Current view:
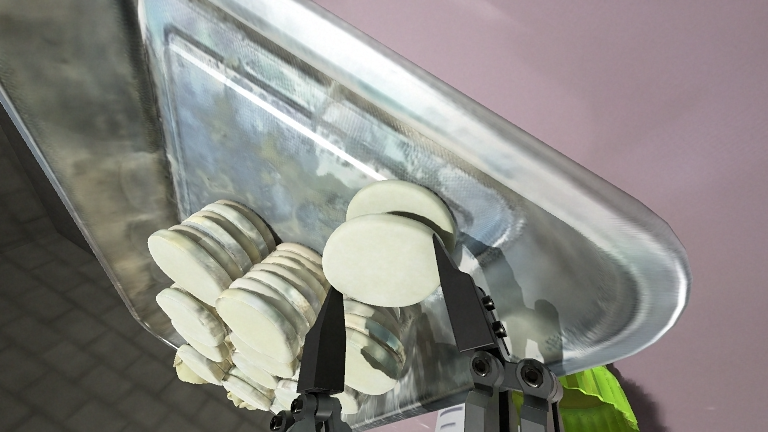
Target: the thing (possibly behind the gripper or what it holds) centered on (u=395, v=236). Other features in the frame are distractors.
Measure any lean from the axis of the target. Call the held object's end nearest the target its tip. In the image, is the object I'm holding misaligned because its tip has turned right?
No

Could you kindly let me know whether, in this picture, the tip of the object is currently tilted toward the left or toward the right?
The tip is tilted toward the left.

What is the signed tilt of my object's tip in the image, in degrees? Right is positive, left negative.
-15.4°

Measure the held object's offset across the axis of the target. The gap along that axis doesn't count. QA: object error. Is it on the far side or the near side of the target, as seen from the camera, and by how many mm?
Far side, 8.8 mm

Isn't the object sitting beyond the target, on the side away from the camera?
Yes

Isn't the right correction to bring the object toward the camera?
Yes
